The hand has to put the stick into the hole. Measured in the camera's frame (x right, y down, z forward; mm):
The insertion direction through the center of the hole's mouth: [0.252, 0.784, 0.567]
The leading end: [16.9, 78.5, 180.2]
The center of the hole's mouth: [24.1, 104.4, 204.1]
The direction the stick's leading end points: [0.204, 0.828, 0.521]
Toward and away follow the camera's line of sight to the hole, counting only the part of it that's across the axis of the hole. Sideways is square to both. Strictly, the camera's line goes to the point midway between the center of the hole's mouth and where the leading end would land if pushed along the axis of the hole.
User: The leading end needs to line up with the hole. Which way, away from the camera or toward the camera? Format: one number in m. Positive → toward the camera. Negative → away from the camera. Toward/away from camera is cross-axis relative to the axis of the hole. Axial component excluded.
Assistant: -0.0045

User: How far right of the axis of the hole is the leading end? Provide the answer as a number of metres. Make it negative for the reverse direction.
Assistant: 0.0008

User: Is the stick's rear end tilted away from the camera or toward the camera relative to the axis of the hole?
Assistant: Away

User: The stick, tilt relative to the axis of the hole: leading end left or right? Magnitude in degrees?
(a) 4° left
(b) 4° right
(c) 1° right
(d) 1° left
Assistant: a
